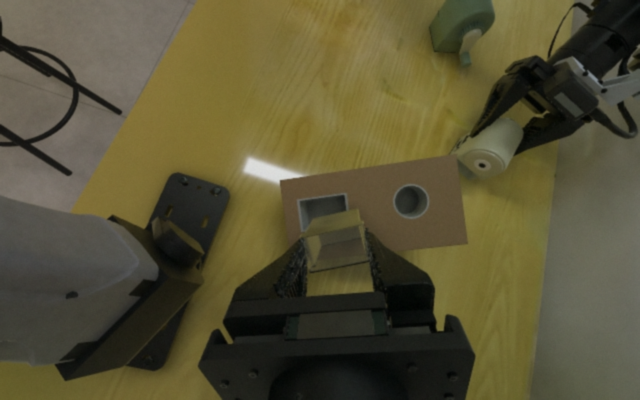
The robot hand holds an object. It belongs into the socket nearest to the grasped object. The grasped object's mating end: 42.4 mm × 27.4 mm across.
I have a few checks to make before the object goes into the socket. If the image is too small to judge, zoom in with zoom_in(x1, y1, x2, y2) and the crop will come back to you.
zoom_in(270, 150, 400, 280)
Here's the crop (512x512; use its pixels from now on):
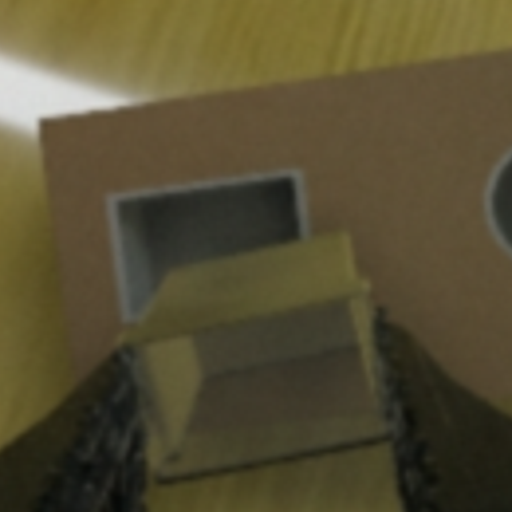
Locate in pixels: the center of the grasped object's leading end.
(272, 305)
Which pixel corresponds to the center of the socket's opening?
(211, 246)
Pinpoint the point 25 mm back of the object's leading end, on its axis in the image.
(267, 338)
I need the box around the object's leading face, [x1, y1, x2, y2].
[172, 229, 374, 378]
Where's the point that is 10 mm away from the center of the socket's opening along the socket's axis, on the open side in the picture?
(206, 250)
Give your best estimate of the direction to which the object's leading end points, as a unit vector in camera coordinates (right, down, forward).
[0.12, -0.17, 0.98]
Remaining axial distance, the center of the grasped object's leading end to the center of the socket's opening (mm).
Can't tell exactly when looking along the axis: probably 0 to 24 mm. A side view would settle it.
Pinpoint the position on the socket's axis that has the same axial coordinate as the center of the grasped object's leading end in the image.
(208, 248)
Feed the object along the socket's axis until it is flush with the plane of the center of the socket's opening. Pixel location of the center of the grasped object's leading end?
(273, 302)
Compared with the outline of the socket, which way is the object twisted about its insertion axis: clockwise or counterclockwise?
It's twisted counterclockwise.
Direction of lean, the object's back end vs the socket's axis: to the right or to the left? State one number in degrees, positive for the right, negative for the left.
0.8
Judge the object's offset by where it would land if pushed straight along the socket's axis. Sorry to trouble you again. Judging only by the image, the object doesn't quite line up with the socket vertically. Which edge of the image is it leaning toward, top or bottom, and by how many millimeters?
Bottom, 13 mm
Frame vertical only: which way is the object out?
Toward the bottom
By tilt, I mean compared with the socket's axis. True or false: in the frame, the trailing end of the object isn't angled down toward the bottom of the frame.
False
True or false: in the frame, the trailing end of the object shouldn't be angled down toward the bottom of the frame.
True
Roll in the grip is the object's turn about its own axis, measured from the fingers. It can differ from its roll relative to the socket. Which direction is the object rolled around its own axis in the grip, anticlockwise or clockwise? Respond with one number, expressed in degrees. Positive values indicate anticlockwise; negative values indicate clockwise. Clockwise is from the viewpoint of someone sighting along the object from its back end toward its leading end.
6.7
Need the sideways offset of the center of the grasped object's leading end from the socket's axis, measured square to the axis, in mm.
20
